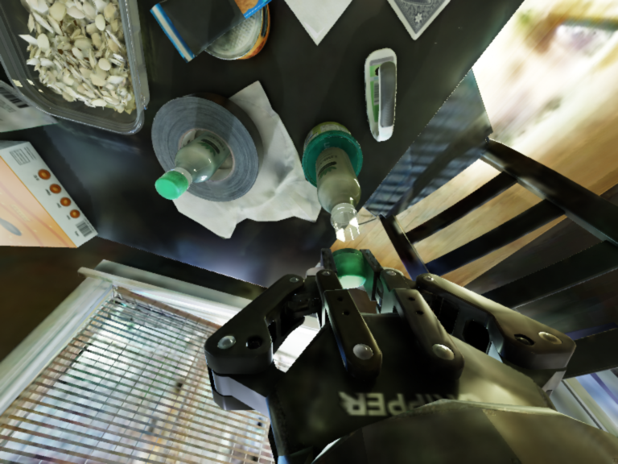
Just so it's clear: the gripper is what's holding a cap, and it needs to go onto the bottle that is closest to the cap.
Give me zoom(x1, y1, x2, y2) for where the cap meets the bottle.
zoom(300, 200, 400, 300)
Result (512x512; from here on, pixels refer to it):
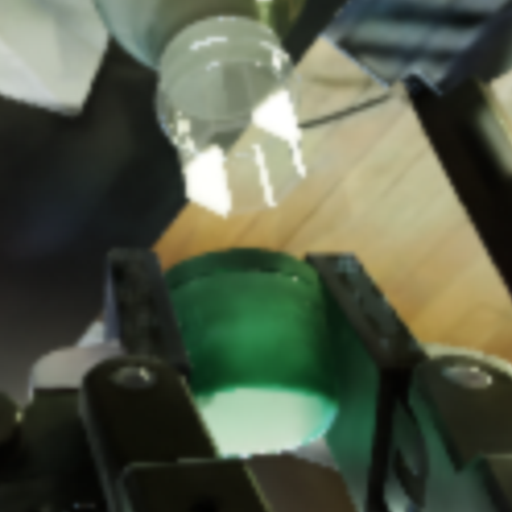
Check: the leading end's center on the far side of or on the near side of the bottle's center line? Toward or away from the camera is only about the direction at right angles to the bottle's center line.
Far side
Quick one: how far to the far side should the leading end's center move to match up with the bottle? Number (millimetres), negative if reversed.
-2.2
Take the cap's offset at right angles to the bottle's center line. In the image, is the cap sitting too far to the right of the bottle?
No
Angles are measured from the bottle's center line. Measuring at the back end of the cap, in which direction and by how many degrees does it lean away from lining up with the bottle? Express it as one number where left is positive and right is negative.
+3°
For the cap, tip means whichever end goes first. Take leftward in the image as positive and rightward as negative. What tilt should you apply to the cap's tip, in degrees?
3°
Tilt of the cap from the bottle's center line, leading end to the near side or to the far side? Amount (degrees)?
15 degrees to the near side
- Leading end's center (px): (233, 292)
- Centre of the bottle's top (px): (243, 168)
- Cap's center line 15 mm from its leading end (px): (244, 385)
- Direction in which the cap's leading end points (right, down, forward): [0.00, -0.80, 0.60]
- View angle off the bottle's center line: 40 degrees
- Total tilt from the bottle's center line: 15 degrees
